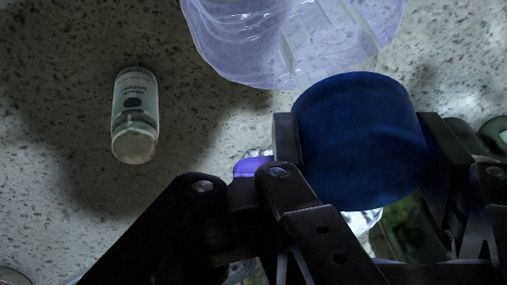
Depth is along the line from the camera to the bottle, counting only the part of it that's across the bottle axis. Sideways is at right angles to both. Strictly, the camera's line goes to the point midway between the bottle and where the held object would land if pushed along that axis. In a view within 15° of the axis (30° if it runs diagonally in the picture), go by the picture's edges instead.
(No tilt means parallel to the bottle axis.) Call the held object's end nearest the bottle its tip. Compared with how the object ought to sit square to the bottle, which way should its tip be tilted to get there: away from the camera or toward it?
Away from the camera

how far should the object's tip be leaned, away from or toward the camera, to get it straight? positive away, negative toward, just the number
+6°

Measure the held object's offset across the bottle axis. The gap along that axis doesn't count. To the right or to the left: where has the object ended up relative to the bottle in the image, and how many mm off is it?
To the left, 5 mm

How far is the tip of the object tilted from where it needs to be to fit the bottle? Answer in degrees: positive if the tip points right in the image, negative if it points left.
+12°

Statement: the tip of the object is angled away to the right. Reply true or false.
true
